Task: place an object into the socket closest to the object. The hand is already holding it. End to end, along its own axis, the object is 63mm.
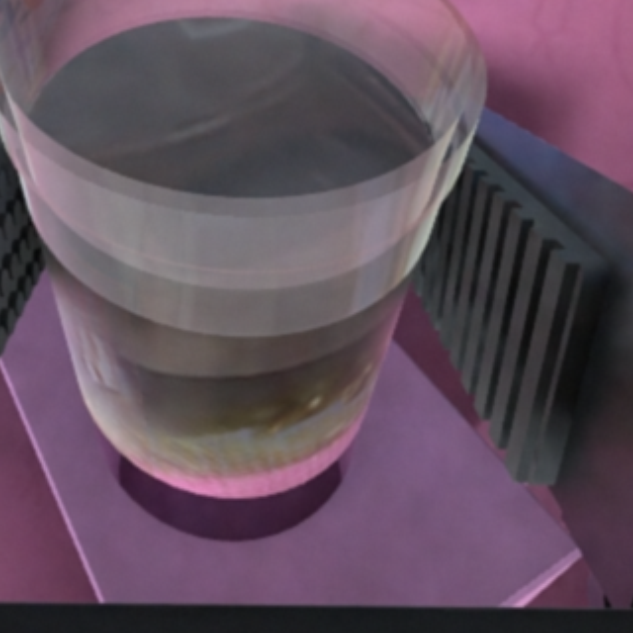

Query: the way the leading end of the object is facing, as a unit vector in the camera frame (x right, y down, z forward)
[0.01, 0.66, 0.75]

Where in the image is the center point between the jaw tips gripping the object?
(224, 167)

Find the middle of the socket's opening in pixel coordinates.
(222, 397)

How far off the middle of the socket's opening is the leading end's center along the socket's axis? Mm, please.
23.2 mm

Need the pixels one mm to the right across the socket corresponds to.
4.9

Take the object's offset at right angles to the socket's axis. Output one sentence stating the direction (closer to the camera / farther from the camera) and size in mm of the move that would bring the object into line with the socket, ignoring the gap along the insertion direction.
Move it 2.8 mm farther from the camera.

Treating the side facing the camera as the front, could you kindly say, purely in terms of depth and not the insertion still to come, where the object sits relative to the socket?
In front of it

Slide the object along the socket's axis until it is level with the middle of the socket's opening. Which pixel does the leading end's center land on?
(225, 409)

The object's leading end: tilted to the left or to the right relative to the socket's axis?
left

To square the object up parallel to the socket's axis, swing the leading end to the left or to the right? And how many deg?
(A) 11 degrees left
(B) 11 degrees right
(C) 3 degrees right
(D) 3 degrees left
C

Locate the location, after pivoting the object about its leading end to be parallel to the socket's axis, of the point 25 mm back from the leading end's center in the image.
(213, 257)

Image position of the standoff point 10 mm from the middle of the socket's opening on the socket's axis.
(220, 372)

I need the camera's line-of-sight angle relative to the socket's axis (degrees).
28 degrees

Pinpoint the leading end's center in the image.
(220, 347)
